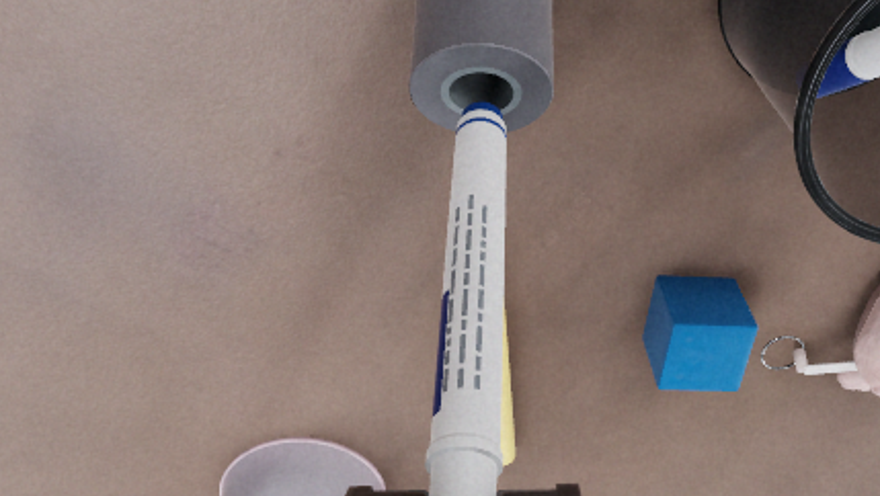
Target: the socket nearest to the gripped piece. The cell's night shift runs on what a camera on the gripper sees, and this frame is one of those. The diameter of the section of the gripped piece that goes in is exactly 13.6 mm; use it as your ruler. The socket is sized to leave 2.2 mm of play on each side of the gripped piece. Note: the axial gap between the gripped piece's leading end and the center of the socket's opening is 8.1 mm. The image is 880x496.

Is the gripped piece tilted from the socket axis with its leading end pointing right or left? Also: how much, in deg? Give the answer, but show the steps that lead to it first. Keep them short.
Leading end at (482,117)
50 mm back along its center line: (475,249)
If it were straight, that would be at (477,281)
The difference has a component of 3.1 px left
At about 4.12 px/mm, that's 3.1 / 4.12 = 0.8 mm
Its back end leans asin(0.8 / 50) = 1° that way, so its leading end points right
So: Right, 1°

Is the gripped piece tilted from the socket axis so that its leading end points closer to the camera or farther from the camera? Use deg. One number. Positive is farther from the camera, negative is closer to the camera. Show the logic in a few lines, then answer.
If it were straight, the gripped piece would be seen about 53° from end-on
It's seen about 38° from end-on
Its back end leans 53 - 38 = 15° closer to the camera, so its leading end points farther from the camera
So: +15
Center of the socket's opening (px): (481,93)
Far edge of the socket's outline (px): (480,113)
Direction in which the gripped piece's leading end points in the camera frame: [0.02, -0.74, 0.67]
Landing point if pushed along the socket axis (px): (482,93)
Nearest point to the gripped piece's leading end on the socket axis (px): (480,117)
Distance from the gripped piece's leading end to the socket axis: 0.4 mm
